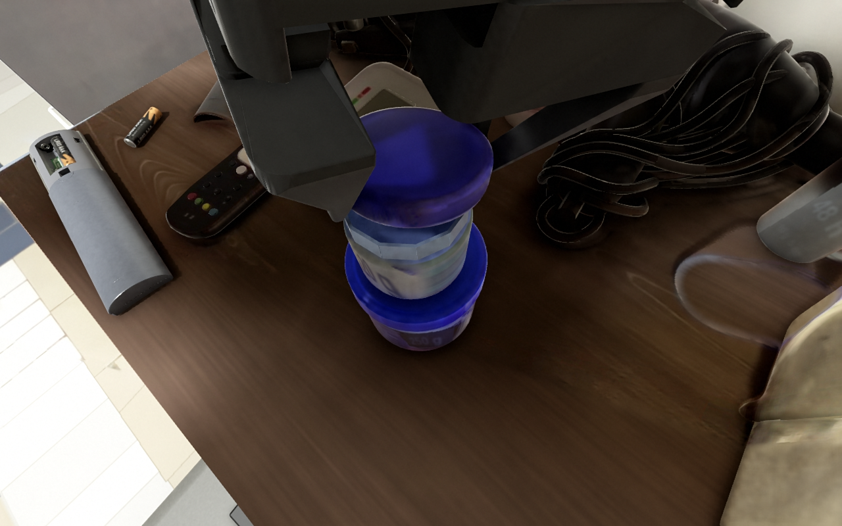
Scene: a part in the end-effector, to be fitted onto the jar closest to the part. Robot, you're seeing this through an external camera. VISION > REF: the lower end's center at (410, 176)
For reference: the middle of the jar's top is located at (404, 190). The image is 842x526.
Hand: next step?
Tilt the part's rear end 6° left and 10° to the near side, pivoting on its lower end. Shift the part 3.0 mm left and 1.2 mm to the near side. Then push it straight on.

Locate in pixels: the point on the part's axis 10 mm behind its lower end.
(411, 154)

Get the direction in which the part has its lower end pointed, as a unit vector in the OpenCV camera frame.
[-0.05, 0.61, 0.79]

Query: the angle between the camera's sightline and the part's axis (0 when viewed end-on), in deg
51°

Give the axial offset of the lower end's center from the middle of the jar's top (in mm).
6.4 mm

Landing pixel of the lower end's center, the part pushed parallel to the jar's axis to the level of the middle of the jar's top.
(411, 187)

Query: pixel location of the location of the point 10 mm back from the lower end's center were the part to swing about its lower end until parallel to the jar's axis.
(408, 158)

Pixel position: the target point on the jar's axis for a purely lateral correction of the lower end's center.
(403, 179)
